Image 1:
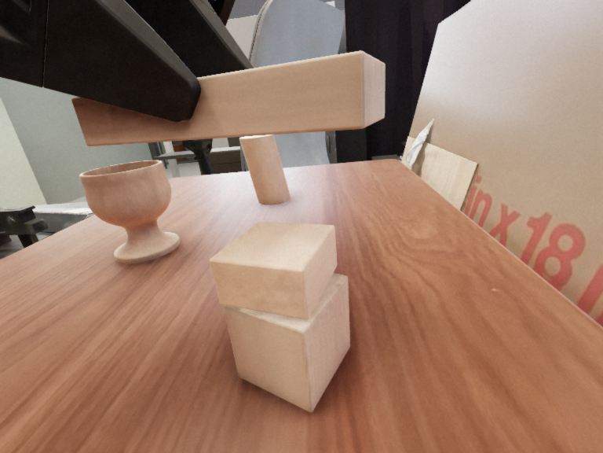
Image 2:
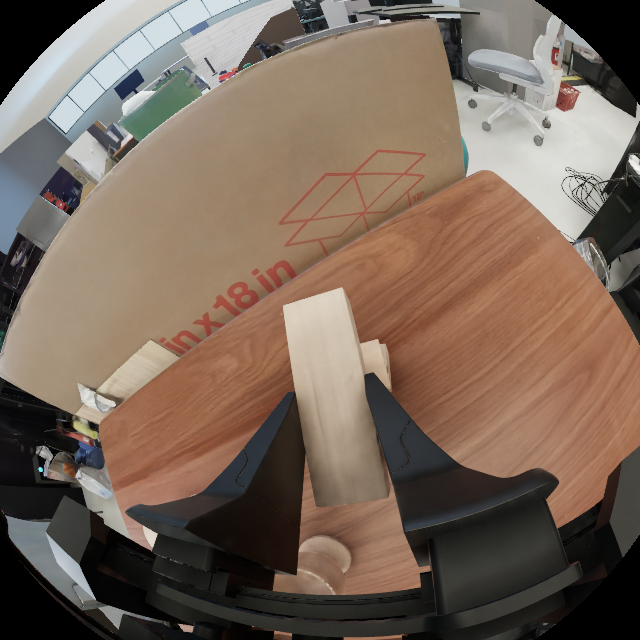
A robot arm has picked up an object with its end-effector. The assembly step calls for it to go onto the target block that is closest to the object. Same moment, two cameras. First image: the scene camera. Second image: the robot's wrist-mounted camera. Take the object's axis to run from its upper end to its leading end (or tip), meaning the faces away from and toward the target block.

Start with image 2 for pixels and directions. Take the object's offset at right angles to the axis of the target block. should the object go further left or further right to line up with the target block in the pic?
further right
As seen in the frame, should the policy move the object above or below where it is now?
Above
